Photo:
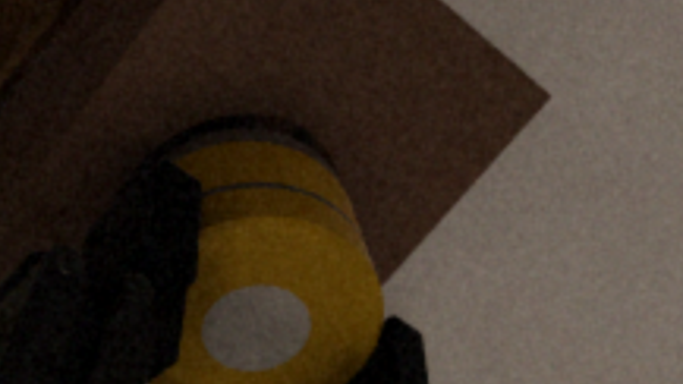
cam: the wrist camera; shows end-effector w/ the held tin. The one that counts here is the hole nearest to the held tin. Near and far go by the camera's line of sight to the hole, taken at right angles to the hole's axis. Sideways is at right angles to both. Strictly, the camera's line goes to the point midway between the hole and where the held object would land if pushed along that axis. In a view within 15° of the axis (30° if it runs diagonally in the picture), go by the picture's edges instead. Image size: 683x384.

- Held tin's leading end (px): (237, 228)
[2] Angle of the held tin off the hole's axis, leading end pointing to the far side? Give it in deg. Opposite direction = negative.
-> +7.8
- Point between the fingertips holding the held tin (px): (262, 290)
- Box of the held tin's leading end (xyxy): [124, 128, 348, 316]
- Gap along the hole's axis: 6.9 mm
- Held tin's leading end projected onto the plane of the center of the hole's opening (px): (223, 206)
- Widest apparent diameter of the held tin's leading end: 225 px
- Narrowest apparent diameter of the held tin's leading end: 186 px
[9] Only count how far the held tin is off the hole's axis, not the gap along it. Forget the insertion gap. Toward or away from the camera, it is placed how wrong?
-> Too much toward the camera
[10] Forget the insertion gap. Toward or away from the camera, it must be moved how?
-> Away from the camera
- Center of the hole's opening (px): (226, 226)
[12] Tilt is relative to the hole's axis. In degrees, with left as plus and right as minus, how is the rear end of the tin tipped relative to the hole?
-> +11.9°
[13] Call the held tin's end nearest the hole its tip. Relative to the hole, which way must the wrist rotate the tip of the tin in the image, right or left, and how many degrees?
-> Left, 11.9 degrees
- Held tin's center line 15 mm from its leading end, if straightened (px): (270, 279)
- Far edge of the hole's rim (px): (274, 303)
